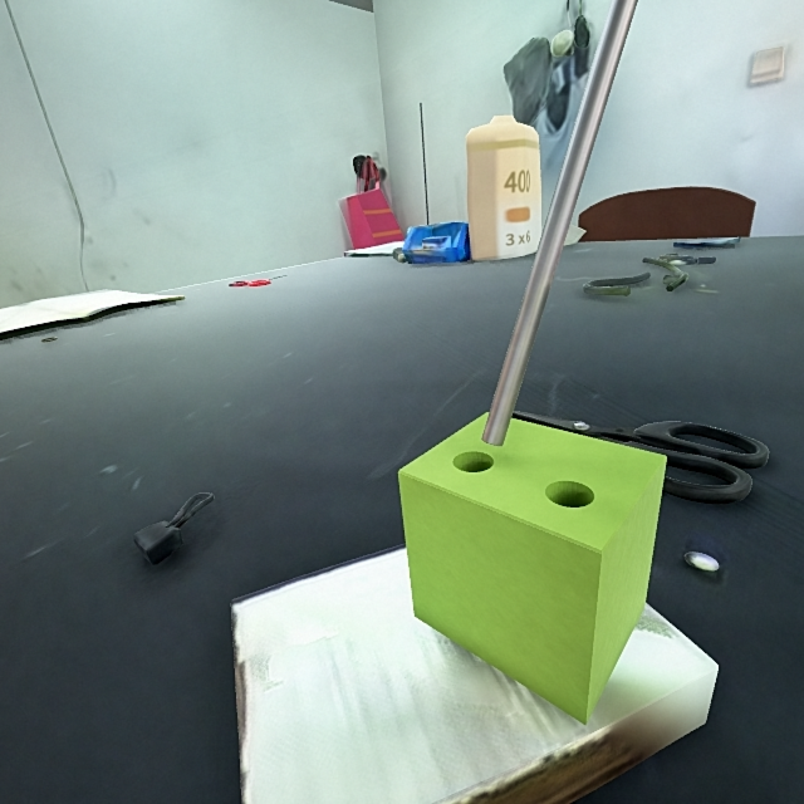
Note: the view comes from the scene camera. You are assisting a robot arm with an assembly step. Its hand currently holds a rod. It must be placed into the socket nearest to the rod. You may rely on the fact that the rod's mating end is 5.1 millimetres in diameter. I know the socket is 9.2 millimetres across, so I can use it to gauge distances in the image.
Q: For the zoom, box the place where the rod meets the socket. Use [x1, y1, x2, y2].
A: [420, 320, 600, 500]
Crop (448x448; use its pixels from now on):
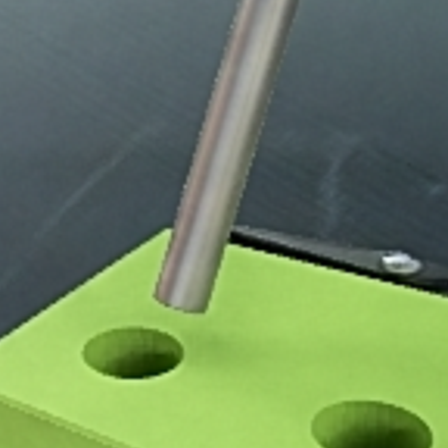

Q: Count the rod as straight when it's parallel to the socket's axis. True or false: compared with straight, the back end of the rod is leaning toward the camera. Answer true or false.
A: false

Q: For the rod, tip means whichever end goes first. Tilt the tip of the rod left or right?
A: Right

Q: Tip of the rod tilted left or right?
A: Left

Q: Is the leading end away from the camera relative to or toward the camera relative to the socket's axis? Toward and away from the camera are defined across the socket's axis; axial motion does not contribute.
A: away
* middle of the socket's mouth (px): (132, 352)
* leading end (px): (179, 305)
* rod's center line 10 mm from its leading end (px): (210, 200)
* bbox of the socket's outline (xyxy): [81, 327, 184, 379]
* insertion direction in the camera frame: [0.09, 0.92, 0.39]
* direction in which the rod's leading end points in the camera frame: [-0.25, 0.95, 0.16]
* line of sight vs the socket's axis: 59°
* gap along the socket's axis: 3.0 mm
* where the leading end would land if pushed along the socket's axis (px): (179, 334)
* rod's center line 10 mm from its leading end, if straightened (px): (177, 204)
